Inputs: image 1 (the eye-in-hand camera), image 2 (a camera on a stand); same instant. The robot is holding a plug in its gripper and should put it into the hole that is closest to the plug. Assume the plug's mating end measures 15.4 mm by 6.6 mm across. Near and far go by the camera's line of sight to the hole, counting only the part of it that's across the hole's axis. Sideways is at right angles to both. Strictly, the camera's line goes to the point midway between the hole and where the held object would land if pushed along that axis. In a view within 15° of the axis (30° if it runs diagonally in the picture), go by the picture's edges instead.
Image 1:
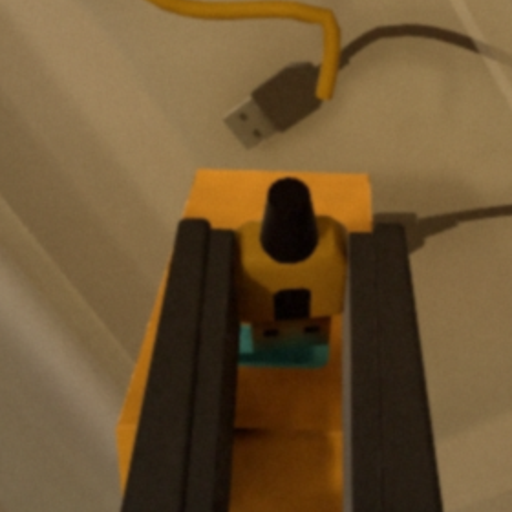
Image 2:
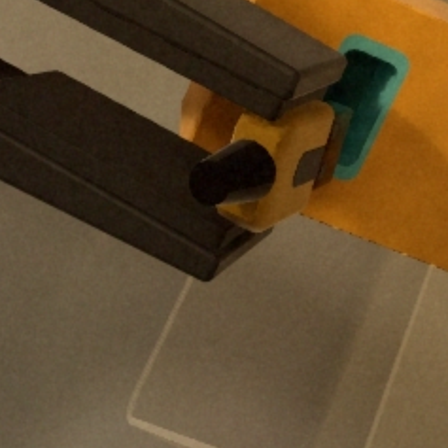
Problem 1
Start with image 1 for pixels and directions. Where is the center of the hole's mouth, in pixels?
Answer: x=257, y=345

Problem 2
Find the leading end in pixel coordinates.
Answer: x=290, y=335

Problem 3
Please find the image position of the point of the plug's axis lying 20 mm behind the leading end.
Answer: x=289, y=272

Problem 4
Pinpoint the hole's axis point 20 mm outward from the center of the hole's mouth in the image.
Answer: x=256, y=233

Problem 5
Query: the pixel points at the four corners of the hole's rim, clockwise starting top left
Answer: x=204, y=327, x=315, y=330, x=314, y=364, x=196, y=360

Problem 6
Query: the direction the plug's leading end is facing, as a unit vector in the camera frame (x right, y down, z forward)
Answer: [-0.03, 0.50, 0.86]

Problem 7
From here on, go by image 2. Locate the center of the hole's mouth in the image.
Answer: x=350, y=108

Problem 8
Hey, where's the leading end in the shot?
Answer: x=329, y=141

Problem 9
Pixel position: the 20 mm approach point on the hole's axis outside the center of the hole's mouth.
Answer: x=373, y=154

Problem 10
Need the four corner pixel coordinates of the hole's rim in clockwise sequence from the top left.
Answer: x=348, y=45, x=401, y=68, x=352, y=170, x=299, y=148

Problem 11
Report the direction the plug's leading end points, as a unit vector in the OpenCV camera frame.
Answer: [0.38, 0.00, 0.93]

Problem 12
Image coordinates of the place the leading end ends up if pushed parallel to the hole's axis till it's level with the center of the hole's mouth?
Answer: x=326, y=134

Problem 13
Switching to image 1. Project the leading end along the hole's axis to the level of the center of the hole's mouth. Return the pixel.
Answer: x=290, y=352

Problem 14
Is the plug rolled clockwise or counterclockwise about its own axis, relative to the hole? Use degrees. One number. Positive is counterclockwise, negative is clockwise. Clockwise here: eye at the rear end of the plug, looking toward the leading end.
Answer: 8

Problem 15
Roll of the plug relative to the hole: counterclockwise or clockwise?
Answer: Counterclockwise

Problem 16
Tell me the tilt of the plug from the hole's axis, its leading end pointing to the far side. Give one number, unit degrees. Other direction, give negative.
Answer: 30

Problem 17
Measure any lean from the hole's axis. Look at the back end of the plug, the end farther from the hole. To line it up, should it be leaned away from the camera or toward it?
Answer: Away

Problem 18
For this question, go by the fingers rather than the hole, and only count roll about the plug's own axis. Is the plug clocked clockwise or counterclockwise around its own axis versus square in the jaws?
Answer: Counterclockwise

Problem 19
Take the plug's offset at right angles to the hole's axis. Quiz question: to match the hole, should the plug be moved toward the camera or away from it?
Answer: Away from it

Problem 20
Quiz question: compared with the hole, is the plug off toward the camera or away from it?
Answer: Toward it

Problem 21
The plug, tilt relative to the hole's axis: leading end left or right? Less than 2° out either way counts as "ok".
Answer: ok

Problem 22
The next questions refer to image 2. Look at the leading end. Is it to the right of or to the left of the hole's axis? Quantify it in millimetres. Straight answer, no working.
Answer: Left, 5 mm

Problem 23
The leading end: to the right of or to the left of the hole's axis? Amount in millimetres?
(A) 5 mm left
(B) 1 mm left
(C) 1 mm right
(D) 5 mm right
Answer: A
